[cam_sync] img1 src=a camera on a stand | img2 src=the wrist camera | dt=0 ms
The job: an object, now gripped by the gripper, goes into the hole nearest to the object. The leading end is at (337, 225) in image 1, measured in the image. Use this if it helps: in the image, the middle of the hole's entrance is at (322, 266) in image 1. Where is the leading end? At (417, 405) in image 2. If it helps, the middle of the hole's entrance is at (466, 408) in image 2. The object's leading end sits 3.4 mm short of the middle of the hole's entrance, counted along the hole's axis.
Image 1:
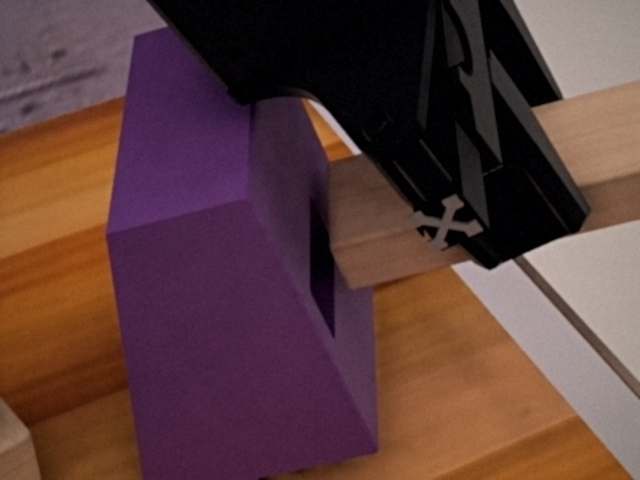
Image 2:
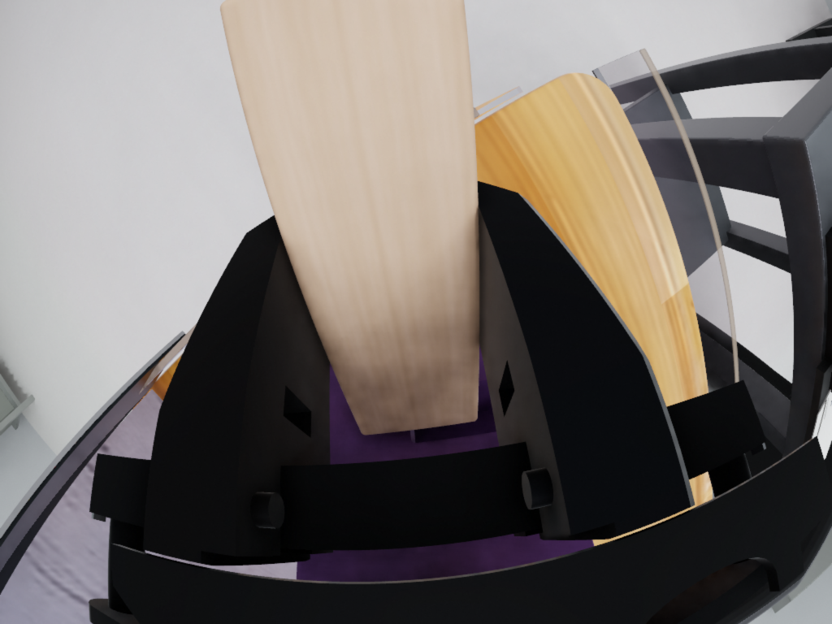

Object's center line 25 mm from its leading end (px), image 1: (443, 198)
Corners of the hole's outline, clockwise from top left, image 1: (310, 194), (333, 244), (335, 341), (309, 291)
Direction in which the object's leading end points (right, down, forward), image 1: [-0.95, 0.24, 0.22]
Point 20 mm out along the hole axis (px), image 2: (466, 358)
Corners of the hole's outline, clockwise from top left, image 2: (407, 390), (514, 375), (530, 425), (411, 443)
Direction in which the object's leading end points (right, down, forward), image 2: [0.11, 0.75, 0.65]
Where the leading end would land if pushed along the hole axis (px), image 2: (418, 413)
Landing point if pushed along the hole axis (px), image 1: (322, 229)
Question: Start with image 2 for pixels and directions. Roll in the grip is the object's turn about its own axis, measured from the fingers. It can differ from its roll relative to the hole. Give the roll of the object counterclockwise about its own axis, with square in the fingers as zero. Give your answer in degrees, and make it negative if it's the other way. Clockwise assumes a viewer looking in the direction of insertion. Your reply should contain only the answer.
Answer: 0.6
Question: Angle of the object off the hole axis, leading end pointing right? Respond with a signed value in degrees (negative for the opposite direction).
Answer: 0.6
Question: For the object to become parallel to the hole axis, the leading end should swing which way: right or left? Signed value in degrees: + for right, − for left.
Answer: -0.6
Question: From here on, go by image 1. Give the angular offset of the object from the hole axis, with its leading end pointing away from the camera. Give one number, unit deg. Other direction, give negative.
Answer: -0.6
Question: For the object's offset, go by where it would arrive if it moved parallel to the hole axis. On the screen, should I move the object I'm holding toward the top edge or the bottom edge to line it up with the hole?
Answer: bottom
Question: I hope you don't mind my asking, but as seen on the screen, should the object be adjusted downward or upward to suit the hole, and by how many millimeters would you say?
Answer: Downward, 8.2 mm
